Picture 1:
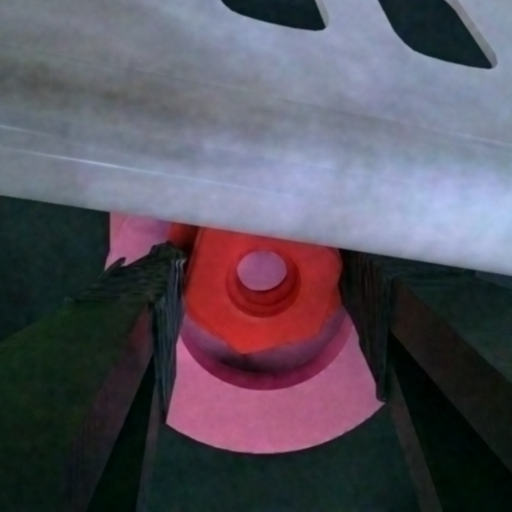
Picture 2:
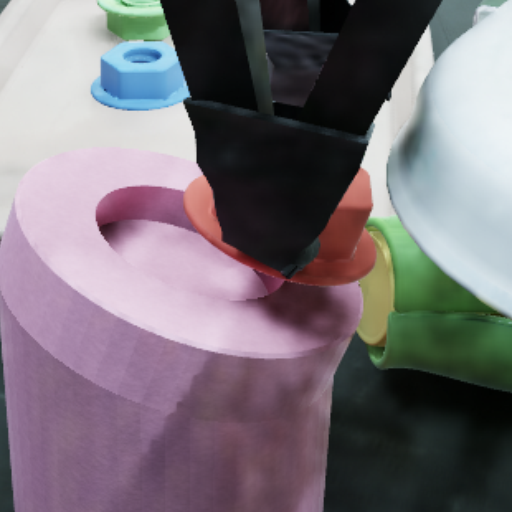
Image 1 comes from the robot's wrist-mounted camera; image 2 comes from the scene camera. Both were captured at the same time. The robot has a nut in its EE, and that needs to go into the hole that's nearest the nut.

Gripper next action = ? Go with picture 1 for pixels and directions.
Move the nut 1.3 cm away from the camera. Then guide it straight in.
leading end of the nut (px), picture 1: (260, 256)
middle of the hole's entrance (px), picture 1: (265, 307)
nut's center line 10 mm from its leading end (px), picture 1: (262, 276)
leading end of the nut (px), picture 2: (277, 230)
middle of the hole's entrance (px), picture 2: (190, 239)
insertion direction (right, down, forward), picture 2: [-0.26, 0.84, 0.48]
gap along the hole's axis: 0.8 cm
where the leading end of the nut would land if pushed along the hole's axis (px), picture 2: (260, 268)
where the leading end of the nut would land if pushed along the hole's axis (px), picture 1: (258, 243)

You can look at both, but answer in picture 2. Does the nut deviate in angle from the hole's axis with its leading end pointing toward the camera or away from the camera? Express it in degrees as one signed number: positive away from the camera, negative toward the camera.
-0.1
